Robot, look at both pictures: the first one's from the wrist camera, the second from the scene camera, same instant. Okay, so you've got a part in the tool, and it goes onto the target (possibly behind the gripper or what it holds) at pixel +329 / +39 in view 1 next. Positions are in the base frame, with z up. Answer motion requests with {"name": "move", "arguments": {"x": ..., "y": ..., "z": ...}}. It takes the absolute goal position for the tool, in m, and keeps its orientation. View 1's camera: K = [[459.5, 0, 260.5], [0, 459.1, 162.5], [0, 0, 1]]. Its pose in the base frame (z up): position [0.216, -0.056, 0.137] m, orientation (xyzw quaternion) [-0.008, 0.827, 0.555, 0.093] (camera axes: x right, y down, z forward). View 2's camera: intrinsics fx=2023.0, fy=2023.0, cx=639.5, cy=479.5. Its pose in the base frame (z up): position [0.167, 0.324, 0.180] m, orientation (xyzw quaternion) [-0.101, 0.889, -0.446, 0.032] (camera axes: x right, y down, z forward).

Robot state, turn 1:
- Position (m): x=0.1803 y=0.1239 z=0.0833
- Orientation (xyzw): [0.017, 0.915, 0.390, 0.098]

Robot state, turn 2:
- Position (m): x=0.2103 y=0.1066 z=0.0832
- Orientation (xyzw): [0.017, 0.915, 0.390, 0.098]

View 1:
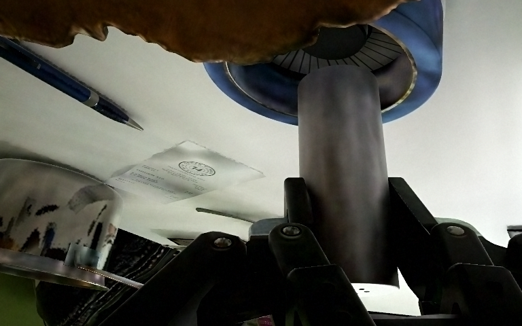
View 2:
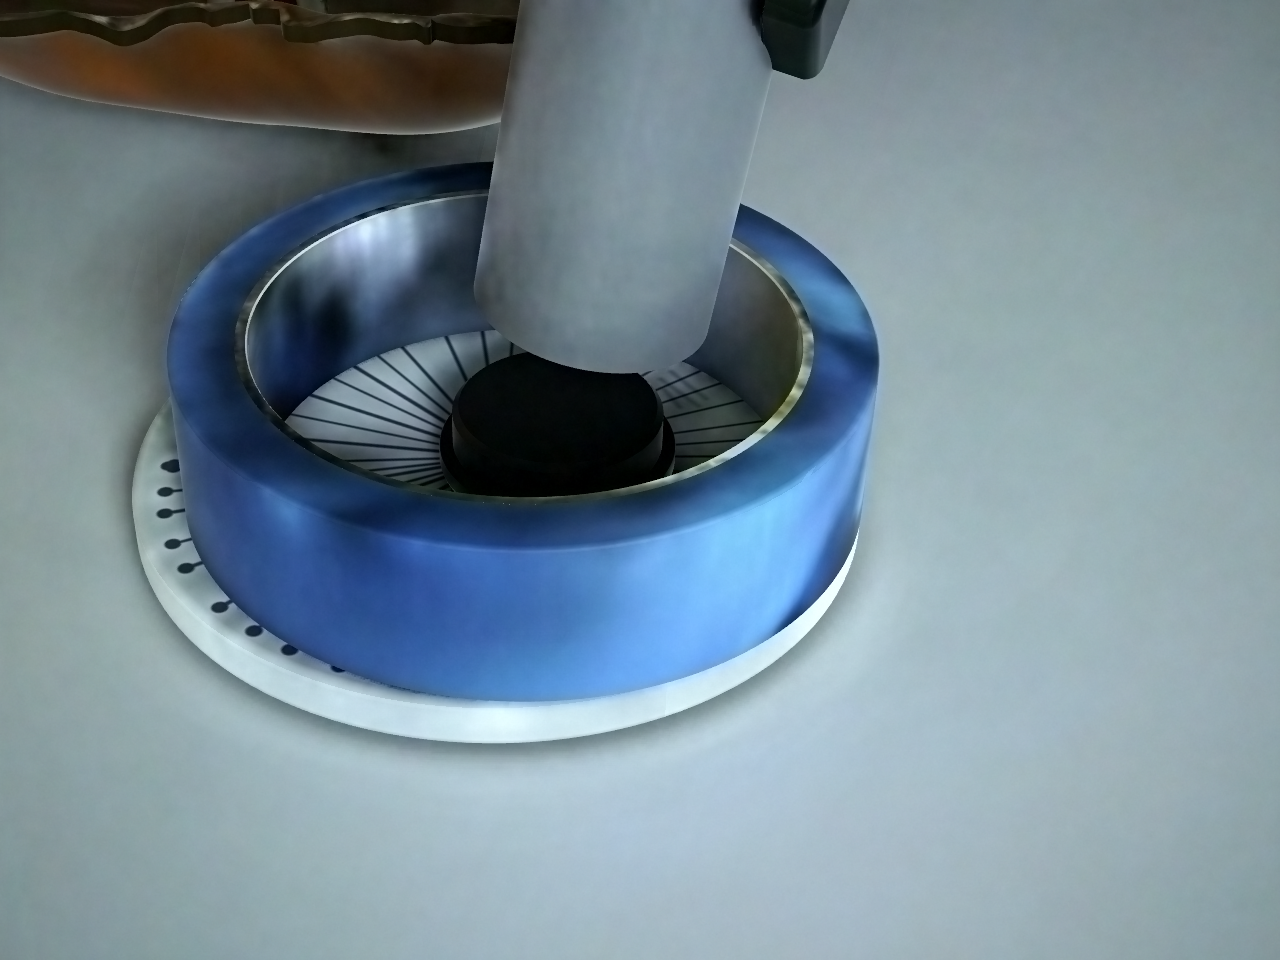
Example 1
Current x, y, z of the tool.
x=0.2103 y=0.1066 z=0.0832
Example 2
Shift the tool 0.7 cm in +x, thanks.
{"name": "move", "arguments": {"x": 0.2173, "y": 0.1066, "z": 0.0832}}
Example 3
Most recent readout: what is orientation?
[0.017, 0.915, 0.390, 0.098]
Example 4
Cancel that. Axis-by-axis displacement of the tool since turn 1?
x=0.0300 y=-0.0173 z=-0.0001
